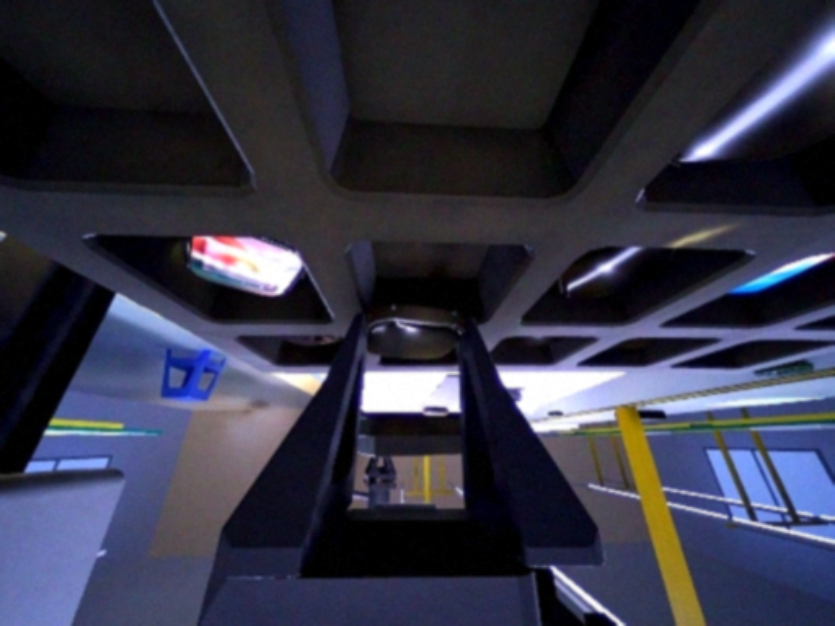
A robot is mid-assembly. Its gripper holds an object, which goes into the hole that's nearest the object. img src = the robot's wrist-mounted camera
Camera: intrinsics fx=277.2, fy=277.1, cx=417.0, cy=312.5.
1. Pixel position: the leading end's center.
x=411, y=320

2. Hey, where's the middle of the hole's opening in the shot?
x=433, y=294

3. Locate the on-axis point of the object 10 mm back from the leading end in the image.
x=411, y=341

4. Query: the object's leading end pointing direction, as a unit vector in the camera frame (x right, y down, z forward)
[0.02, -0.91, 0.41]

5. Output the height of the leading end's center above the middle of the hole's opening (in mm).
2.8 mm

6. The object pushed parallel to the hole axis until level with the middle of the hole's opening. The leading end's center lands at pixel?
x=411, y=315

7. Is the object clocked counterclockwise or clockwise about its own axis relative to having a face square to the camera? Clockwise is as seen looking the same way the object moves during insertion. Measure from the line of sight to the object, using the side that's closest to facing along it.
clockwise

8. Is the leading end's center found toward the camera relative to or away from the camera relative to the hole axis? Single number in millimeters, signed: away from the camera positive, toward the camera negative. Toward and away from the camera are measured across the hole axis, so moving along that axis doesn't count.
20.1

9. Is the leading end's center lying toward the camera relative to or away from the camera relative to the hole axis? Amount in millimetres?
away, 20.1 mm

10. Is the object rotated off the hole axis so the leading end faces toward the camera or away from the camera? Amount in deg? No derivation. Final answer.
toward, 0.9°
